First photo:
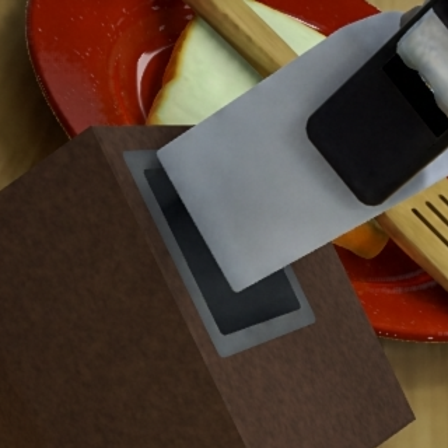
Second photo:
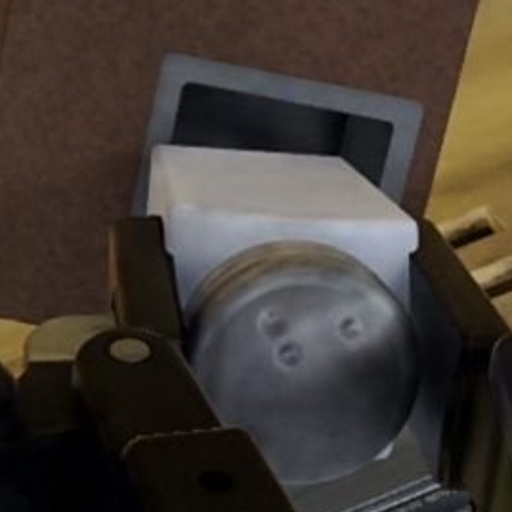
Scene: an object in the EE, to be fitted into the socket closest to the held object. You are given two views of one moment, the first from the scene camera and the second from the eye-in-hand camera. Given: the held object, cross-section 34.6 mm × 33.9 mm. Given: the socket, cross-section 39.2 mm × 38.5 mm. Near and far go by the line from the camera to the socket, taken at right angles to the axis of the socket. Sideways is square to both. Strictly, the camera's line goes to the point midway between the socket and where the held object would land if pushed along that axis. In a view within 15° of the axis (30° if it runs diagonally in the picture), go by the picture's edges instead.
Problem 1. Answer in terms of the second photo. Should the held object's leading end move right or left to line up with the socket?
Right

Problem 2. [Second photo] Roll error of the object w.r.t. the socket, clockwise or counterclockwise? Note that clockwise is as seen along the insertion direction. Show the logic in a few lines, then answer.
Across its leading end, its midline runs from (144, 238) to (333, 251)
Matched to the socket, that would run from (146, 226) to (331, 263)
So it's rolled about 7° counterclockwise
Answer: Counterclockwise

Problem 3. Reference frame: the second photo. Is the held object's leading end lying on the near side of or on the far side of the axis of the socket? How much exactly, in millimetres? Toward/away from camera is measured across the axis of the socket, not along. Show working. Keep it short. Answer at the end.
The second photo: leading end at (239, 244), socket at (265, 207)
The first photo: leading end at (227, 209), socket at (227, 243)
Let g be the gap along the axis, d the offset away from the second photo's camera, and s the offset to the right in the second photo
s ≈ -7.4 mm
In the second photo it looks 3.0 mm out along the axis: 0.26 g + 0.96 d + 0.06 s = 3.0
In the first photo it looks 4.0 mm out along the axis: 0.87 g - 0.27 d - 0.41 s = 4.0
Solving: g = 2.1 mm, d = 3.0 mm
Answer: 3.0 mm to the far side

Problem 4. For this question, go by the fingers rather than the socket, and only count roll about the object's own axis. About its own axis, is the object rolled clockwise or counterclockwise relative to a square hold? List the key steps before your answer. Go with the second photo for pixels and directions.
Across its leading end, its midline runs from (144, 238) to (333, 251)
Square in the fingers, that would run from (144, 241) to (334, 247)
So it's rolled about 2° clockwise
Answer: Clockwise

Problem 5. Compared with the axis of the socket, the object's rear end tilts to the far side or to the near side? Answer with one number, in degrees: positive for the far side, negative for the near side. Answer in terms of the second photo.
0

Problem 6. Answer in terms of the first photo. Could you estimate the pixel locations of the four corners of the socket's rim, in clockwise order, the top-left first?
(141, 169), (232, 162), (302, 308), (222, 336)

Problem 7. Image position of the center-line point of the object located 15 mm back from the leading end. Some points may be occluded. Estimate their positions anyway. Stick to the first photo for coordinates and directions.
(278, 179)

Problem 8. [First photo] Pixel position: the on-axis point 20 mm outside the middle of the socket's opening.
(296, 203)

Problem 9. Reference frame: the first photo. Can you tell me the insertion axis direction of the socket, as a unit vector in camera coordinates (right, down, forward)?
[-0.79, 0.36, 0.49]

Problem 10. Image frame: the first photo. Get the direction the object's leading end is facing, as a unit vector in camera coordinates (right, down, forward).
[-0.79, 0.37, 0.48]

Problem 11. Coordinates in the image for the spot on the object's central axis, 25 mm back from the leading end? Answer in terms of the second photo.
(257, 283)

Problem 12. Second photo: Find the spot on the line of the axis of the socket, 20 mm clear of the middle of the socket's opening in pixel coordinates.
(283, 233)

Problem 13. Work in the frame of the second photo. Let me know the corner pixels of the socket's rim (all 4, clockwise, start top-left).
(183, 80), (395, 122), (344, 329), (138, 289)

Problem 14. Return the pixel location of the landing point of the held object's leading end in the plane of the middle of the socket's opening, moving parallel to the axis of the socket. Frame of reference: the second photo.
(237, 242)

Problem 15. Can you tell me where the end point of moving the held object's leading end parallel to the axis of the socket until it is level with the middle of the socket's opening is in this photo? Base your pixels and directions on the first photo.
(221, 213)

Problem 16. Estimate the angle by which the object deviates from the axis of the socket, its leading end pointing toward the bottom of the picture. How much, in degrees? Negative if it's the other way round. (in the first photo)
0

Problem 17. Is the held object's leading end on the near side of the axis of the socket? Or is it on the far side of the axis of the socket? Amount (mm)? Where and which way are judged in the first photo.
4.7 mm to the far side

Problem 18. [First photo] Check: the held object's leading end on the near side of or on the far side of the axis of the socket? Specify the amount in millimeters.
4.7 mm to the far side
